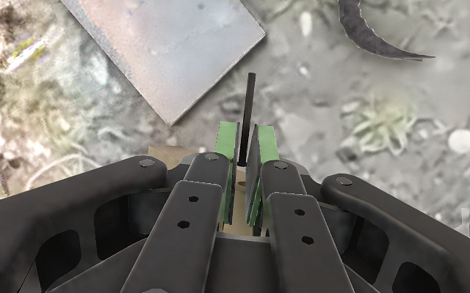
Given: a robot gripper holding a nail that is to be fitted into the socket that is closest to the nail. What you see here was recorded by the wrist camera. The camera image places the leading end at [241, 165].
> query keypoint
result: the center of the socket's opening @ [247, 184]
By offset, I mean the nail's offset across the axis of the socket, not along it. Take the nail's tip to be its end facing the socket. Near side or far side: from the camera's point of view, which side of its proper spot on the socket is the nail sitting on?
Near side
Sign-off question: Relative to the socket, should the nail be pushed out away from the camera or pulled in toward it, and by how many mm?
Out away from the camera, 14 mm
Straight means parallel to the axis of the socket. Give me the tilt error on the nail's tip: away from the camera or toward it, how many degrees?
Away from the camera, 5°
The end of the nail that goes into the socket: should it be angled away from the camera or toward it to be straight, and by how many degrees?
Toward the camera, 5°
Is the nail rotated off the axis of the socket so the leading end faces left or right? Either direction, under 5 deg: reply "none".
none
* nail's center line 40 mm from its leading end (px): [251, 77]
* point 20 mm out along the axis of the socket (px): [251, 145]
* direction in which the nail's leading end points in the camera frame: [-0.10, 0.97, 0.21]
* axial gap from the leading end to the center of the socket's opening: 12 mm
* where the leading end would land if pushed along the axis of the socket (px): [238, 190]
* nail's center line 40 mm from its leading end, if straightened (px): [251, 77]
